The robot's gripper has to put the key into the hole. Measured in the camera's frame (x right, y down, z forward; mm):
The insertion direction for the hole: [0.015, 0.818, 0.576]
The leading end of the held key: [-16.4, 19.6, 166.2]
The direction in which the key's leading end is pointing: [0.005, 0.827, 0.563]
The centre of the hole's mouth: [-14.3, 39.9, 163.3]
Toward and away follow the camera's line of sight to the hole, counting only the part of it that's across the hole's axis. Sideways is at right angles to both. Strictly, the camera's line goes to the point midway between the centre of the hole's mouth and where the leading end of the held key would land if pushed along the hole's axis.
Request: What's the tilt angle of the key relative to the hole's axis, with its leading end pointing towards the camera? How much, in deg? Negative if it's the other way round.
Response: 1
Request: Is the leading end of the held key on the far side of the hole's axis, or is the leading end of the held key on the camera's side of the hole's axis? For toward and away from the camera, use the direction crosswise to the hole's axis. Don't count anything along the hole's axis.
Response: Far side
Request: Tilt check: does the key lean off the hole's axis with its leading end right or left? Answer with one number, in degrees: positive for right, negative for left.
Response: -1
